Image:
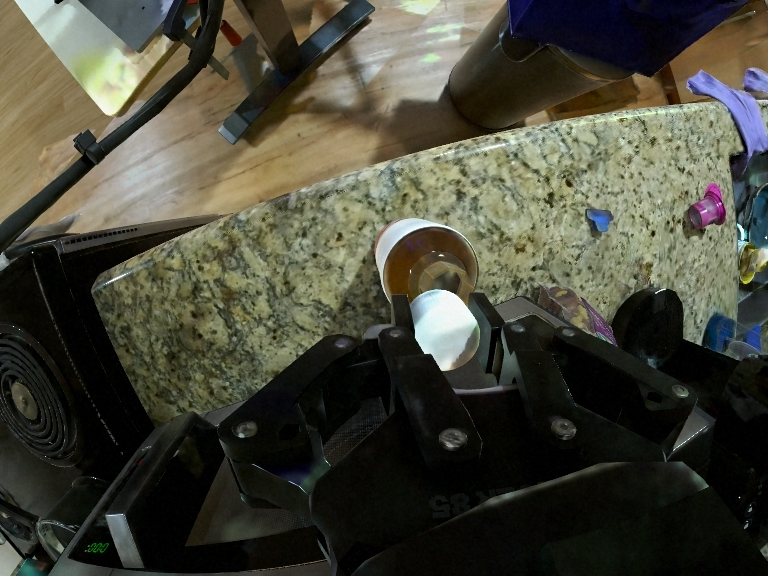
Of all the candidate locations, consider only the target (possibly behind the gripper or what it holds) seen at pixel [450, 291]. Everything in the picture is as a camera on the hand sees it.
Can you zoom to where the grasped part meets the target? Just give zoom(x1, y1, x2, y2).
zoom(360, 250, 490, 380)
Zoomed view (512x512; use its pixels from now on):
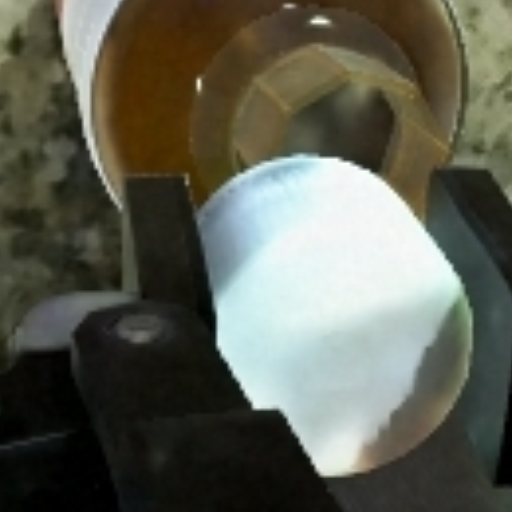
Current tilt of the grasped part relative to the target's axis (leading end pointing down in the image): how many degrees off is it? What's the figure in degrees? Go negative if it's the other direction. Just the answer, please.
-5
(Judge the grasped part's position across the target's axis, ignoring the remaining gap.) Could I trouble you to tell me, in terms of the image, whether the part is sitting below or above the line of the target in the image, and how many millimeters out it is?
Below, 10 mm
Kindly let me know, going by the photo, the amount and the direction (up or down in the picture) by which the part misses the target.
Down, 10 mm
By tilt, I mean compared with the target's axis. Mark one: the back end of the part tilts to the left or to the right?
left
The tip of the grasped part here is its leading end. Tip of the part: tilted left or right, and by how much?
Right by 2°
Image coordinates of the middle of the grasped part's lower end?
(301, 276)
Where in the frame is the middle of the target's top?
(357, 164)
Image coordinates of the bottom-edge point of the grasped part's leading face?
(293, 389)
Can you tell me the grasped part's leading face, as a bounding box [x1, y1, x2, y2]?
[175, 155, 422, 389]
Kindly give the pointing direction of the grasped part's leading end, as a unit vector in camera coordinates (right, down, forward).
[-0.02, -0.31, 0.95]
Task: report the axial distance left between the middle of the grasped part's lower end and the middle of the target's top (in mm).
14 mm
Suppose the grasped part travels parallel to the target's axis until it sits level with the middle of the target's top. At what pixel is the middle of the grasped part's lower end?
(278, 242)
